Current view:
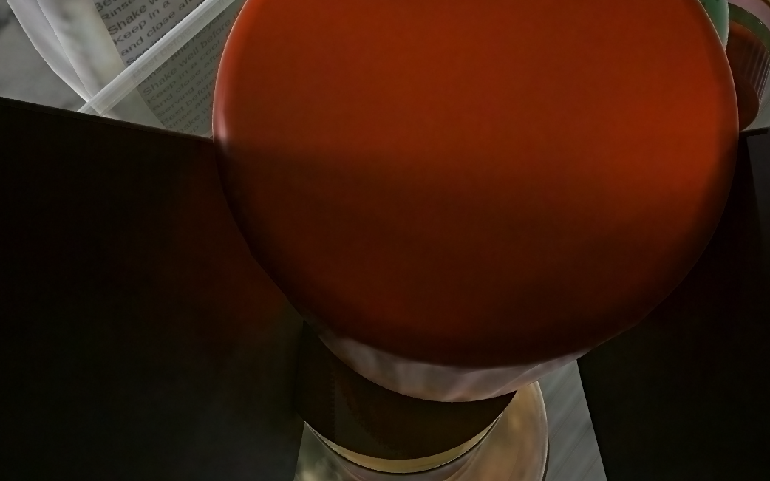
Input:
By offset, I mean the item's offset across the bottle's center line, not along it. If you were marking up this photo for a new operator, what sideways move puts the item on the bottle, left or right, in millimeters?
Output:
Left, 3 mm
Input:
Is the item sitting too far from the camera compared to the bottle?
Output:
Yes
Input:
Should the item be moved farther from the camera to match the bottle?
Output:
No
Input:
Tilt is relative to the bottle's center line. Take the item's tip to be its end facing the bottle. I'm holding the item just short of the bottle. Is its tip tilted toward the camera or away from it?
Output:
Away from the camera.
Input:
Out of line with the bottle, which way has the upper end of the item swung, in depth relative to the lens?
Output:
Toward the lens
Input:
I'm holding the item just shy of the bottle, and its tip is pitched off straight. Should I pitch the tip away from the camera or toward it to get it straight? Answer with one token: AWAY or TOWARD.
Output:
TOWARD
